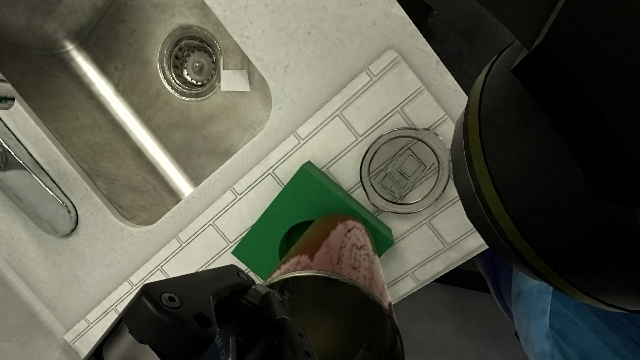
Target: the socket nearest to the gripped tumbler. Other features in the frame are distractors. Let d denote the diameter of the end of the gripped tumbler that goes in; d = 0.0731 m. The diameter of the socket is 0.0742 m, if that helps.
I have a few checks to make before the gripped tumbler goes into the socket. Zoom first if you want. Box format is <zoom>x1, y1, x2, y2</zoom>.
<zoom>190, 80, 470, 360</zoom>
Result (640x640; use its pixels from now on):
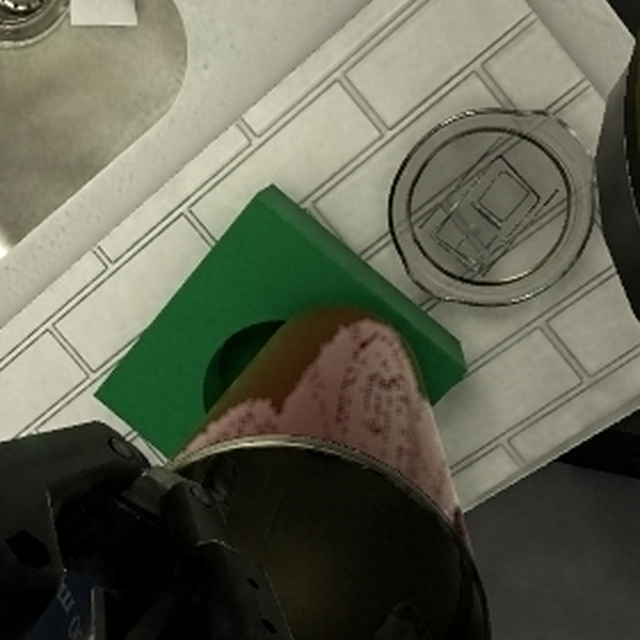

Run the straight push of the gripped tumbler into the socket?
No. Move the gripped tumbler 21 mm left and 20 mm away from the camera. Then guide it straight in.
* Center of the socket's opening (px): [282, 400]
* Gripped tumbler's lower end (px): [339, 382]
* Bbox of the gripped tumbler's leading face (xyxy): [259, 304, 421, 458]
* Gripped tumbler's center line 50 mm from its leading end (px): [327, 436]
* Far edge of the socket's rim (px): [262, 471]
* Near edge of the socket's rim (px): [304, 324]
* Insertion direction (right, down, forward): [0.14, -0.18, 0.97]
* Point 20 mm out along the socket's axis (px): [275, 420]
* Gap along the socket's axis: 8 mm
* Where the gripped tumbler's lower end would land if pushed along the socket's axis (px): [340, 375]
